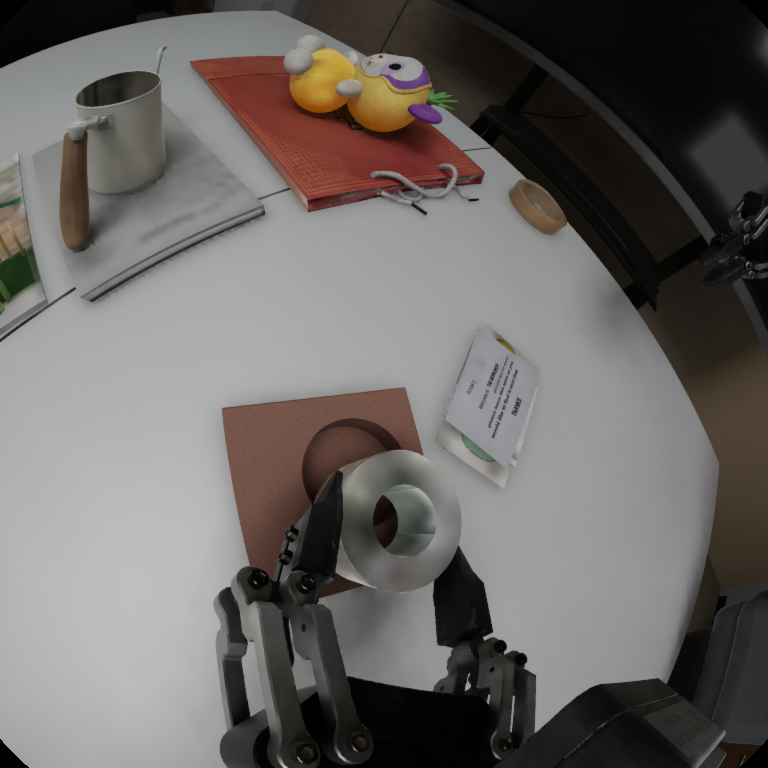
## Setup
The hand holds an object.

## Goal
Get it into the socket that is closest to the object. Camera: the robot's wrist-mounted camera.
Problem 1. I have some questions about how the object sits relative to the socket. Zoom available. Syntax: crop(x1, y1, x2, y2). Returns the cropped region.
crop(170, 380, 520, 730)
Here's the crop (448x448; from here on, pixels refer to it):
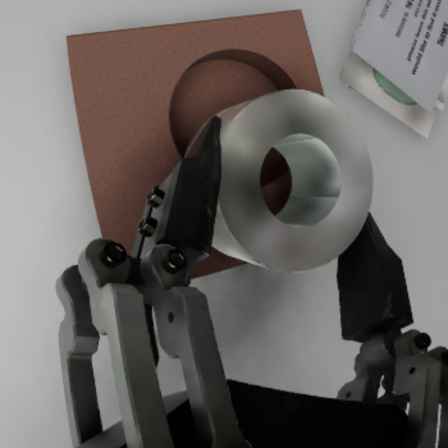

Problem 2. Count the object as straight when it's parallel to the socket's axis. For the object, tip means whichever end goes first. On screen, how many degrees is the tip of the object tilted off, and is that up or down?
1.8°, up

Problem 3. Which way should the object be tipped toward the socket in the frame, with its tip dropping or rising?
dropping

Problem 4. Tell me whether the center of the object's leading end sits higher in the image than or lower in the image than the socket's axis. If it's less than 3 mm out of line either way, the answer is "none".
Lower

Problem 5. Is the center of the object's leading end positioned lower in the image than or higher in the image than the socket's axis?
Lower

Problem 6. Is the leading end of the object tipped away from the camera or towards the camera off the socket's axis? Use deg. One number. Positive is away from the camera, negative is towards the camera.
-6.7

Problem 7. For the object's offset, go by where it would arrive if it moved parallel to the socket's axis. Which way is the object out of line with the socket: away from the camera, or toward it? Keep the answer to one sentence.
It is out of line toward the camera.

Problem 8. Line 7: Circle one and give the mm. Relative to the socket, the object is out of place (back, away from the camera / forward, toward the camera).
Forward, toward the camera, 8 mm
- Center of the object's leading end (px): (257, 181)
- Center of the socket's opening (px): (240, 118)
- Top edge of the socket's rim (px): (225, 49)
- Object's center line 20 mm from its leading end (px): (283, 181)
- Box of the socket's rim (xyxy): [168, 49, 305, 190]
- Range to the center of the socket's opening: 21.0 cm
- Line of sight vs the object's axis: 27.6 degrees
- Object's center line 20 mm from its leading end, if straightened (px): (277, 181)
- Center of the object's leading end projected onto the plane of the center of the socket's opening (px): (237, 182)
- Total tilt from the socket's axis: 6.9 degrees
